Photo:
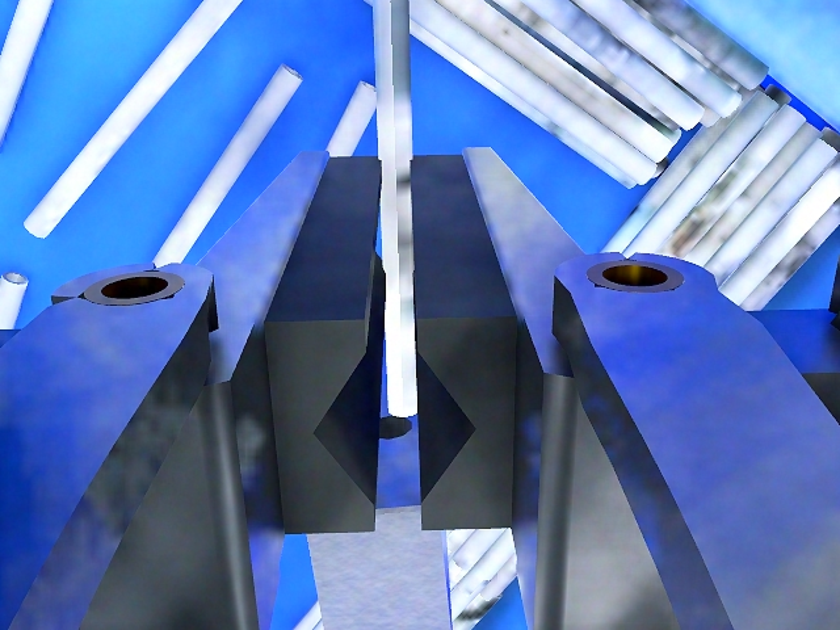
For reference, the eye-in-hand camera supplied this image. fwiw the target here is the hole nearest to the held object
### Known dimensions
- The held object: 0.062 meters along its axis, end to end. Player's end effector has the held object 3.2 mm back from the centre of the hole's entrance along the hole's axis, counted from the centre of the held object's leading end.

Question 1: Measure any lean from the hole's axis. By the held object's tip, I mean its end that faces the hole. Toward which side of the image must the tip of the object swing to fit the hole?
Right
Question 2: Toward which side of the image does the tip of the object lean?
Left
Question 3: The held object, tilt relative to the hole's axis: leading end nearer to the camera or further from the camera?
Nearer
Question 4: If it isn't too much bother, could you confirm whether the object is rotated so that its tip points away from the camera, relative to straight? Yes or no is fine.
No
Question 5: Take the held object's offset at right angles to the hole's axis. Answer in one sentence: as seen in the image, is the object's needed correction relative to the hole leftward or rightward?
Its needed correction is leftward.
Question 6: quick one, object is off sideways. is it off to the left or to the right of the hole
to the right
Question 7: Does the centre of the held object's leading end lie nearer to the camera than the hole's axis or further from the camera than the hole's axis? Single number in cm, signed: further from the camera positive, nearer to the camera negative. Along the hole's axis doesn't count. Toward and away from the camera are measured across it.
-0.05
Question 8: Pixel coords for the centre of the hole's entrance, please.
(389, 427)
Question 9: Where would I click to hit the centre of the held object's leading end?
(403, 409)
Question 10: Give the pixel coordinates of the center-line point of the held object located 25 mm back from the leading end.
(398, 258)
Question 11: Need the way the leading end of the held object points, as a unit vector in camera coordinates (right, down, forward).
[0.02, 0.93, 0.37]
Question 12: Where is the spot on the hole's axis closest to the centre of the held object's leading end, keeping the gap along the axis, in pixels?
(387, 410)
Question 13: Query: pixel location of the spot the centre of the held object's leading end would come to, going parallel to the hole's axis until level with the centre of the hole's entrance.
(405, 426)
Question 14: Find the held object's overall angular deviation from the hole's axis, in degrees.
4
